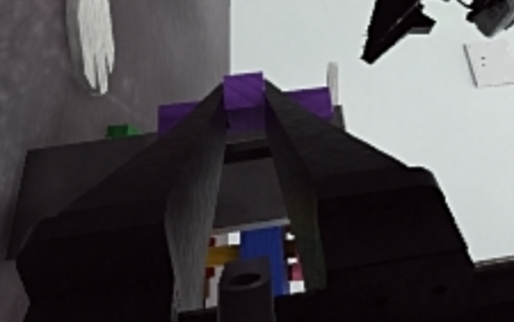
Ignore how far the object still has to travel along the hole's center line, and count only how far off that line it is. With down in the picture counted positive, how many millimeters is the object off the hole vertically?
-4.5 mm
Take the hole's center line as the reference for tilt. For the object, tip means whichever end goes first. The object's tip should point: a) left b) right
b
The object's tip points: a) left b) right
a
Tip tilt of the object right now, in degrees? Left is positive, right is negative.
+7.1°
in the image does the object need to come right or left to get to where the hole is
left
